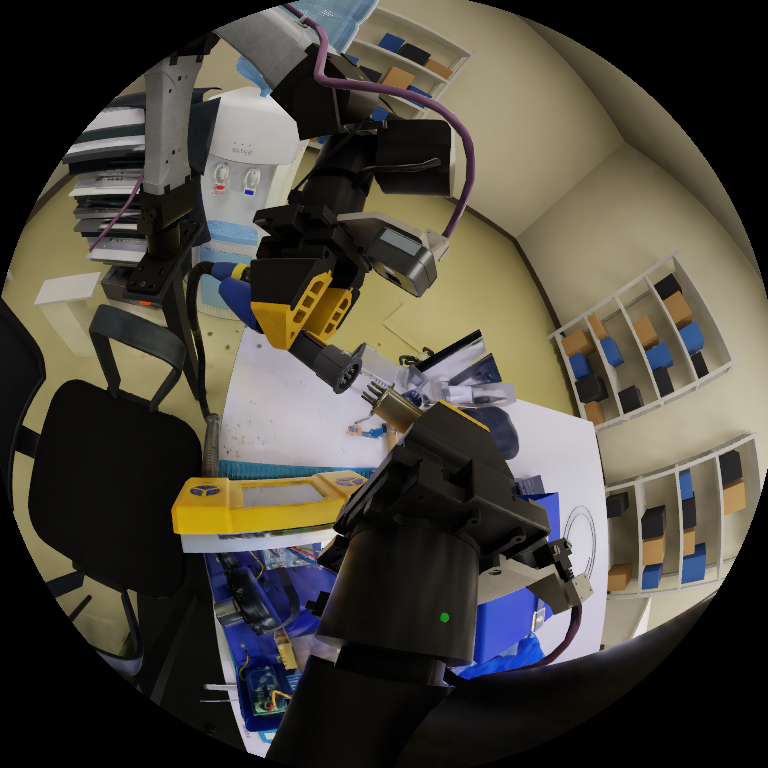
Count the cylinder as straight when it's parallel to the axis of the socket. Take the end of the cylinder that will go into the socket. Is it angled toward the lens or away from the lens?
Toward the lens

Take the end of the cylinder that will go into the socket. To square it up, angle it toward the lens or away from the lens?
Away from the lens

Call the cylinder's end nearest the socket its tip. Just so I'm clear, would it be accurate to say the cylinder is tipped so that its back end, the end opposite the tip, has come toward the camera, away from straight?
No
